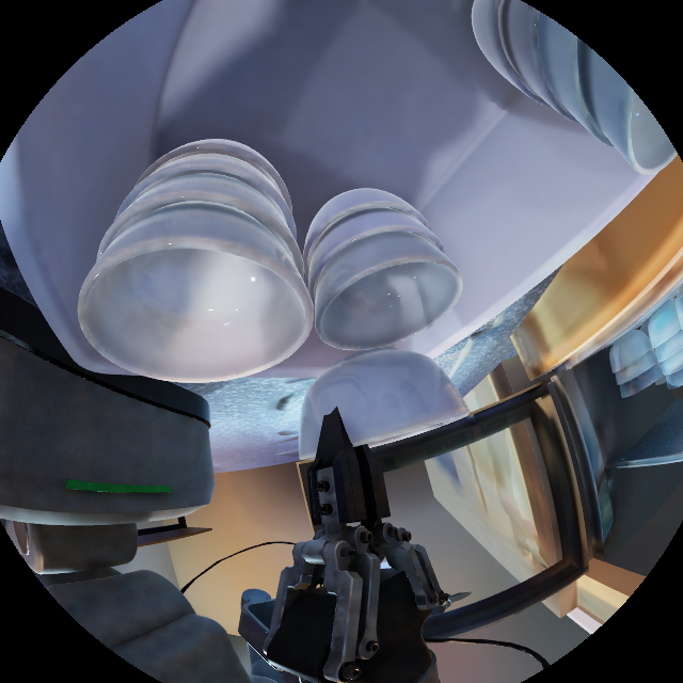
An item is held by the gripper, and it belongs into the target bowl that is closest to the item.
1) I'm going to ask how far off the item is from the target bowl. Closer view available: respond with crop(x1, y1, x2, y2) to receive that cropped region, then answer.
crop(160, 150, 550, 540)
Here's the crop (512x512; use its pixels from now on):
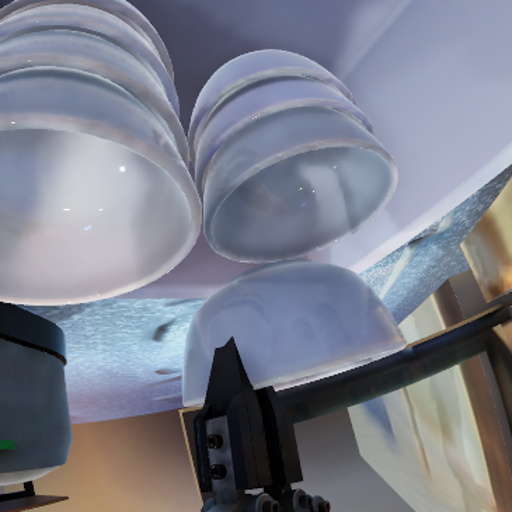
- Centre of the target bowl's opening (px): (306, 214)
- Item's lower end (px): (270, 282)
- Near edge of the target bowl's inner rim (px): (294, 154)
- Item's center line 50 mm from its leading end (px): (294, 373)
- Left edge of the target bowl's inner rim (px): (216, 245)
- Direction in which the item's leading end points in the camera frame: [-0.22, -0.88, 0.42]
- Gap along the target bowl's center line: 0.0287 m
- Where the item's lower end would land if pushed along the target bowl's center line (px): (256, 236)
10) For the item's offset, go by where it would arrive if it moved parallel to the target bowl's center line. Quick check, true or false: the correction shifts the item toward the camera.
True
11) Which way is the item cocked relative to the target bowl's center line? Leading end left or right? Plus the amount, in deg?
Right, 1°
